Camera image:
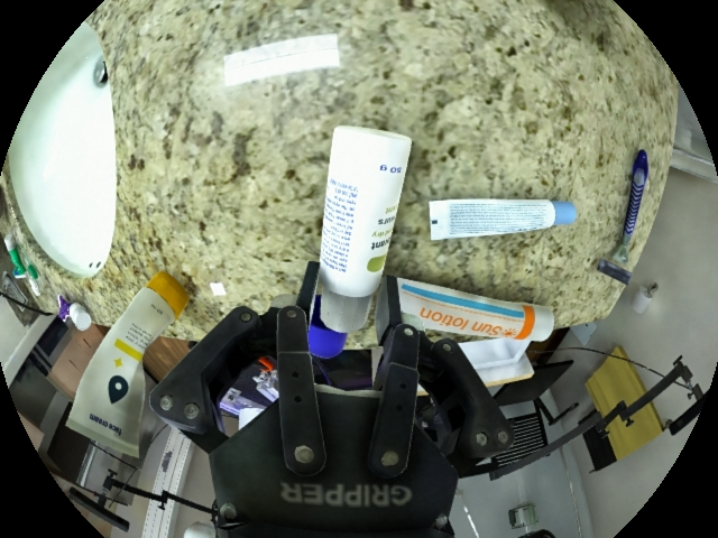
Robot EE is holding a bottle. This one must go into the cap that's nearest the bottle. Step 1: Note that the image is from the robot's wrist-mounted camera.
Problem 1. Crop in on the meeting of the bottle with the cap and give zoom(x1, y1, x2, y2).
zoom(240, 170, 510, 440)
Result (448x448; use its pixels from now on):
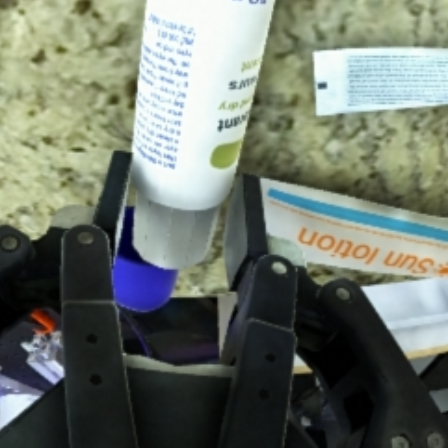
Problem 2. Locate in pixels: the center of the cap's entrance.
[144, 233]
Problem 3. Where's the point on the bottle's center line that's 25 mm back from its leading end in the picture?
[178, 193]
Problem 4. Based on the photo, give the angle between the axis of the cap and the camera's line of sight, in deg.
45
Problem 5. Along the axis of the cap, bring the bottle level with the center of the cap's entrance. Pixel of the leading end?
[169, 251]
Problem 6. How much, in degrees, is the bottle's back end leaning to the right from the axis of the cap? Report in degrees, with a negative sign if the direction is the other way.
-1
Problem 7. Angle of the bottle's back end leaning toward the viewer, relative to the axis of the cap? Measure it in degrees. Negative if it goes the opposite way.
1
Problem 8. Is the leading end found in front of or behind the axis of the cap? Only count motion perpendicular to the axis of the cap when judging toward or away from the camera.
In front
